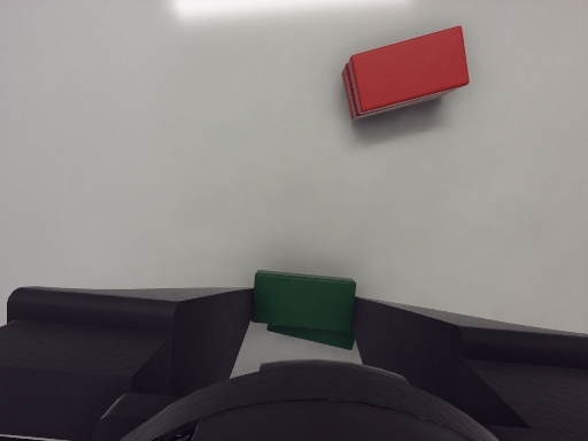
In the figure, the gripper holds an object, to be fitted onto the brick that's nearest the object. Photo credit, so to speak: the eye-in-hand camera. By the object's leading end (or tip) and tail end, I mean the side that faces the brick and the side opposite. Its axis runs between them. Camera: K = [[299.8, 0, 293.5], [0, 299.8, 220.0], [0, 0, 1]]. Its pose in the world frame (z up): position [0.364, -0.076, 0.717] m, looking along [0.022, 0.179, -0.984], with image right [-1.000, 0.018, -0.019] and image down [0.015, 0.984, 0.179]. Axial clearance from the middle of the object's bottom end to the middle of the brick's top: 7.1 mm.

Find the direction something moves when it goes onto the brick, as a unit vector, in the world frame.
[0.00, 0.00, -1.00]
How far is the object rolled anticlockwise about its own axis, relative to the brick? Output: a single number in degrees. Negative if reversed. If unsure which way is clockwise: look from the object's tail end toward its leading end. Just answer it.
+8.7
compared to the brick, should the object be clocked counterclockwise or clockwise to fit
clockwise
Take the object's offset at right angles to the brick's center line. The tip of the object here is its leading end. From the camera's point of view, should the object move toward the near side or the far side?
Toward the far side.
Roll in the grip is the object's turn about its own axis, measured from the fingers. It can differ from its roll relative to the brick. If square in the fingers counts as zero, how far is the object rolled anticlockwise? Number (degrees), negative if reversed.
-0.5
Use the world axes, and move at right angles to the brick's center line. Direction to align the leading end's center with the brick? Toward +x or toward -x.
-x
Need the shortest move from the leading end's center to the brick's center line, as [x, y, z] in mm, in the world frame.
[-5.4, 15.4, 0.0]
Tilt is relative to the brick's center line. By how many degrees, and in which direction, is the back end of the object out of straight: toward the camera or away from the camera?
6.4°, toward the camera
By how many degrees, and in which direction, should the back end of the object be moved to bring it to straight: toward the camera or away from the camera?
6.4°, away from the camera
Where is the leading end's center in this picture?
(303, 297)
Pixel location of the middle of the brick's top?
(314, 321)
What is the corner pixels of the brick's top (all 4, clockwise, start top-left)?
(275, 289), (365, 311), (352, 352), (265, 331)
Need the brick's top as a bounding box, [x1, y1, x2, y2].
[265, 289, 365, 352]
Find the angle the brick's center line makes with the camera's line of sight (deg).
29.1 degrees
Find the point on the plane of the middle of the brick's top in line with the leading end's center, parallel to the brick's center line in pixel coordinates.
(302, 290)
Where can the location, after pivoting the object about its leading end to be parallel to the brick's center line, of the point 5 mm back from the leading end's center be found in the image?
(303, 302)
